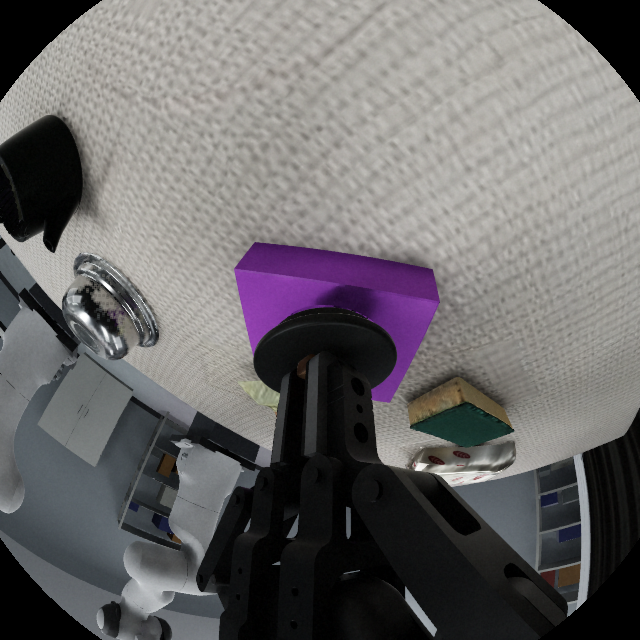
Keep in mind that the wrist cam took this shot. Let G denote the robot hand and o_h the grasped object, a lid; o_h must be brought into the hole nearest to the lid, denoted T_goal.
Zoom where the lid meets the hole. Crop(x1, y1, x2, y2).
crop(170, 140, 520, 490)
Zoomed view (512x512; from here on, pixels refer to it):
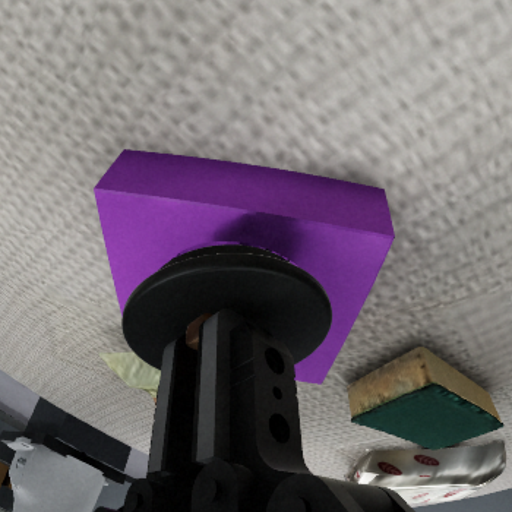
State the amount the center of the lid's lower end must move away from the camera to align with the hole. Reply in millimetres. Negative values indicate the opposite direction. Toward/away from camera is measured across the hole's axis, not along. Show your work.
Leading end at (226, 301), hole at (237, 302)
Gap along the axis ≈ 22.1 mm
Pushed straight in, it lands at (238, 251)
Its miss has a component of 49.0 px nearer to the camera
Scale that way ≈ 1.86 px/mm
Offset = 49.0 / 1.86 = 26.3 mm
Answer: +26.3
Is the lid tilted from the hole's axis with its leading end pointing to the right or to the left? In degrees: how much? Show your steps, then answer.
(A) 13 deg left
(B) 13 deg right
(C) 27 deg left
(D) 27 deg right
Leading end at (226, 301)
10 mm back along its center line: (227, 329)
If it were straight, that would be at (219, 328)
The difference has a component of 8.3 px to the right
At about 3.54 px/mm, that's 8.3 / 3.54 = 2.3 mm
Its tail end leans asin(2.3 / 10) = 13° that way, so its leading end points to the left
Answer: A
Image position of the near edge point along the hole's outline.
(252, 244)
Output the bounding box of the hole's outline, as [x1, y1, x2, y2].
[160, 241, 318, 347]
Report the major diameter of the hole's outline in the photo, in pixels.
161
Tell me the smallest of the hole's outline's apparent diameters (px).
102
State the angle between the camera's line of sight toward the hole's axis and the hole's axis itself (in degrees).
51
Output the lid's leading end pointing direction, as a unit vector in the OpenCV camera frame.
[-0.04, -0.73, 0.68]
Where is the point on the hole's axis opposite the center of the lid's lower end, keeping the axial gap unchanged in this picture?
(227, 349)
